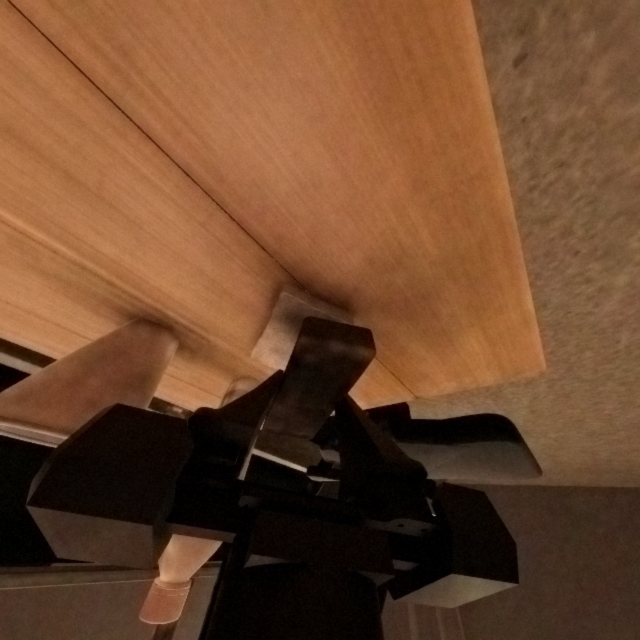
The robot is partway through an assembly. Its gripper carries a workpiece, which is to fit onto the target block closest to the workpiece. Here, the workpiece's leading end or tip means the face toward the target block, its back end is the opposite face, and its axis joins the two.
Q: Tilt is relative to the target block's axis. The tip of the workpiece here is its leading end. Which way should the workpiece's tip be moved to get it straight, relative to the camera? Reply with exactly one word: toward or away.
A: toward

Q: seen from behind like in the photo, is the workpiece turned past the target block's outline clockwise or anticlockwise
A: anticlockwise

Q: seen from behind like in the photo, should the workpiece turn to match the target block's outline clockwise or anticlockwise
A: clockwise

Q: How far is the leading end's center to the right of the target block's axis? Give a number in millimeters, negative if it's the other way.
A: 22.5

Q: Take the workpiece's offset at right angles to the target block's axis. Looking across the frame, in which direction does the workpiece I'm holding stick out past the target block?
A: To the right.

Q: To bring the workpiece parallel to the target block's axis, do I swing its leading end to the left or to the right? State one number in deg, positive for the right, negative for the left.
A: 1

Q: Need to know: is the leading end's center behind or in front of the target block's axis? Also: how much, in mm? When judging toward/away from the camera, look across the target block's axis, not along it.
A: In front, 6.0 mm

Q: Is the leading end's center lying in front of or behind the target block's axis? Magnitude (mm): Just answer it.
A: In front, 6.0 mm

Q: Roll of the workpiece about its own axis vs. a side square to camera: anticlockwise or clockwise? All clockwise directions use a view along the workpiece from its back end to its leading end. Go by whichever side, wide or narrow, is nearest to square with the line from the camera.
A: Clockwise

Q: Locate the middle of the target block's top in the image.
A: [293, 346]

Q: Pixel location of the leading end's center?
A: [311, 375]

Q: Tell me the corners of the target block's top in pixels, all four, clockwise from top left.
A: [280, 292], [355, 328], [302, 379], [247, 360]

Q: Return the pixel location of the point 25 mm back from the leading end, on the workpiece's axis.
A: [308, 400]

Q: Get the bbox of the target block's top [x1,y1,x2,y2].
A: [247, 292, 355, 379]

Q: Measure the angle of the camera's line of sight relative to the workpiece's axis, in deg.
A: 49°

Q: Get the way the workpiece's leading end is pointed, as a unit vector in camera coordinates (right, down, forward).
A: [0.06, -0.54, 0.84]

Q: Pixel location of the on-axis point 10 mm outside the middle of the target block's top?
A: [291, 354]

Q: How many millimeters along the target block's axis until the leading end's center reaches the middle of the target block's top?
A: 31.7 mm

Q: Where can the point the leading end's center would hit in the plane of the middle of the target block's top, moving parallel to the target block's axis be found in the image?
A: [316, 347]
